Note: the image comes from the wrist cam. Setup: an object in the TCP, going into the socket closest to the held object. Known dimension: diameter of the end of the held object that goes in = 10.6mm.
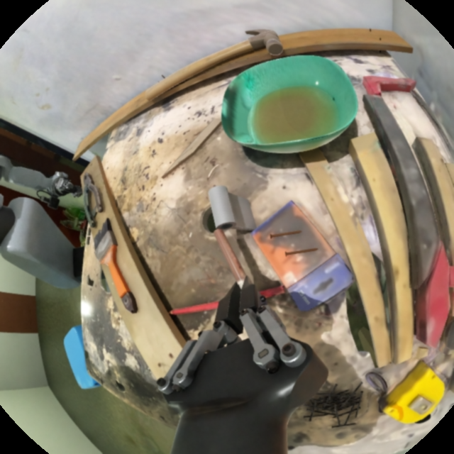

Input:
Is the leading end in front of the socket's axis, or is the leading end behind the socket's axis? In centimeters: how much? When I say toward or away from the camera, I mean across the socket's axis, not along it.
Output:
Unclear from this view: probably between 0.4 cm in front and 0.9 cm behind. I'd look again from closer, or from another side.
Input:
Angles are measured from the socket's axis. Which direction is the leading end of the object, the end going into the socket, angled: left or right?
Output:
left
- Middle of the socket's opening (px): (226, 226)
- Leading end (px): (217, 230)
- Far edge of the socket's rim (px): (226, 228)
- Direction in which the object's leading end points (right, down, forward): [-0.44, -0.84, 0.33]
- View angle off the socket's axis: 69.8°
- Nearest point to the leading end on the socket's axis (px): (226, 228)
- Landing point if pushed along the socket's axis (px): (217, 228)
